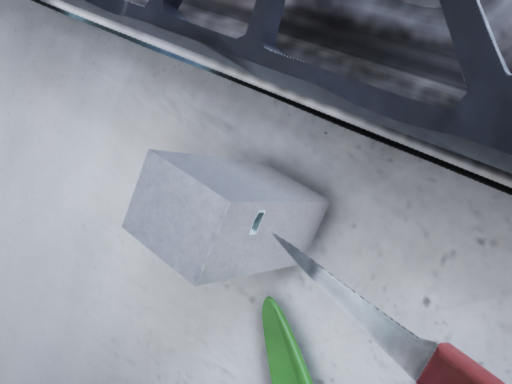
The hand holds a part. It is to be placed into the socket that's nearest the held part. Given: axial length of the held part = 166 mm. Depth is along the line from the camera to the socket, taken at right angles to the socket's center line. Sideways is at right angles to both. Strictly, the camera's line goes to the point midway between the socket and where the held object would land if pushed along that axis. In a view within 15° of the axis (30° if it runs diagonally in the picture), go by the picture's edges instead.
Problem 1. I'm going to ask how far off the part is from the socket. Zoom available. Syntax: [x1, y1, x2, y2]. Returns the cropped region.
[230, 180, 340, 290]
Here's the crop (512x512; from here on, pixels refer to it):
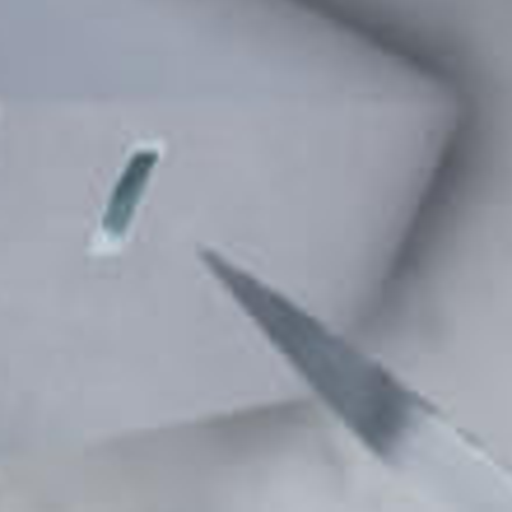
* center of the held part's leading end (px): [193, 243]
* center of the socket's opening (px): [124, 198]
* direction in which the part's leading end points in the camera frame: [-0.49, -0.39, 0.78]
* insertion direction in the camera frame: [-0.73, -0.44, 0.52]
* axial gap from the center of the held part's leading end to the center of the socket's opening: 7.6 mm
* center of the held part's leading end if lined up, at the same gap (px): [192, 242]
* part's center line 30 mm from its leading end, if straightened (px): [489, 435]
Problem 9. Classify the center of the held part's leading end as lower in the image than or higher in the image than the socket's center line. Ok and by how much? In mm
lower, 0.1 mm
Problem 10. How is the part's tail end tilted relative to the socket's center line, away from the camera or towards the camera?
towards
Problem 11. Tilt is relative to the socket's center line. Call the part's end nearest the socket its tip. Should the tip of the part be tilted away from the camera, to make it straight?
No
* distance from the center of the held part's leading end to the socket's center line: 0.3 mm
